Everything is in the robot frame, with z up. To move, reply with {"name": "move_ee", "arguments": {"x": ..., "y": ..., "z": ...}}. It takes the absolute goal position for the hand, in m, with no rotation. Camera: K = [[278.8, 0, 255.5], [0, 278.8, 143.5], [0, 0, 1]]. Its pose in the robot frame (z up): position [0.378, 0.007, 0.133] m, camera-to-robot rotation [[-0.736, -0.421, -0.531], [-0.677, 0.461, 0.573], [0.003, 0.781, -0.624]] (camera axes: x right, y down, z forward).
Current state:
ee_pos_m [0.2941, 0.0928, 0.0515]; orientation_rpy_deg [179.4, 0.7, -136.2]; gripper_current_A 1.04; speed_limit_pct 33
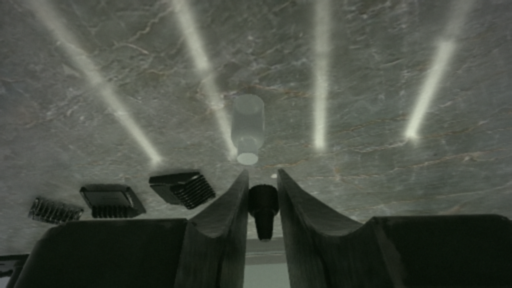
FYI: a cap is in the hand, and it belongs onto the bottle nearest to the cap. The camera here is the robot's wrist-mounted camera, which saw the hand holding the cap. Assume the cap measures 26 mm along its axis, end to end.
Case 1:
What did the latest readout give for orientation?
[179.4, 0.7, -136.2]

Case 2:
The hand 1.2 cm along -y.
{"name": "move_ee", "arguments": {"x": 0.2941, "y": 0.0808, "z": 0.0515}}

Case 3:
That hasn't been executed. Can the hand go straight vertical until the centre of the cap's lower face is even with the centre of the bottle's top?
{"name": "move_ee", "arguments": {"x": 0.2941, "y": 0.0928, "z": 0.0326}}
